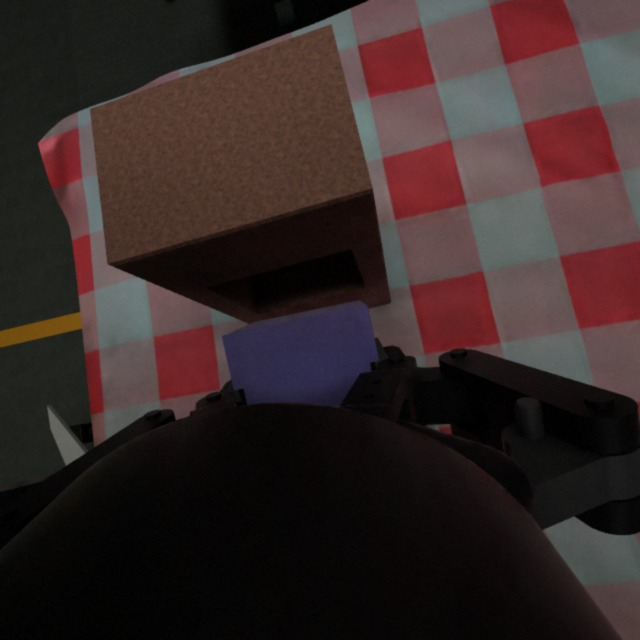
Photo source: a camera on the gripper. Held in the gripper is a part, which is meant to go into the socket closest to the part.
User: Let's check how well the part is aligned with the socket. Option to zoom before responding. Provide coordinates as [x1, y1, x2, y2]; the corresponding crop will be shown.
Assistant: [160, 190, 440, 470]
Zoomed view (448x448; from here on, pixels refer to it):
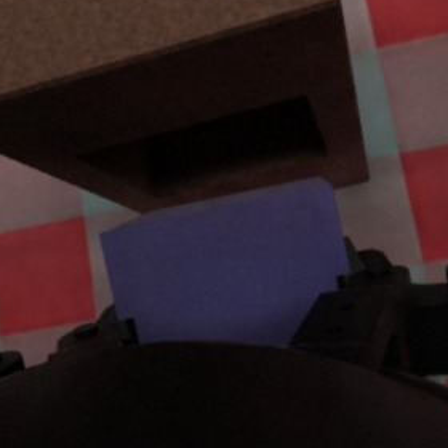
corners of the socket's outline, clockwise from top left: (72, 156), (306, 94), (329, 155), (156, 199)
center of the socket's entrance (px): (218, 156)
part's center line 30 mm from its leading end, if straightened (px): (249, 319)
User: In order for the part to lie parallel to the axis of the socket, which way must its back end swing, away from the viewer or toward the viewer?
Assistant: toward
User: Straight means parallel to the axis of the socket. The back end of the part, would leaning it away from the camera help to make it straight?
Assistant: No
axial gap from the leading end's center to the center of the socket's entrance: 12.4 mm
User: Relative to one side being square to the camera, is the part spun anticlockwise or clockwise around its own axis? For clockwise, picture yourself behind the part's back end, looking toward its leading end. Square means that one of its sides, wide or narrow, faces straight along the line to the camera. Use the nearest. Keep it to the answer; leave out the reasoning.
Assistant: anticlockwise
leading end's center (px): (225, 199)
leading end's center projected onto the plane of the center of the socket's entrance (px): (215, 151)
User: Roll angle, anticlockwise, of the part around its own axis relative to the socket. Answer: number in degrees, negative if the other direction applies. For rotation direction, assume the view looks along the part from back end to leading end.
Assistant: -5.3
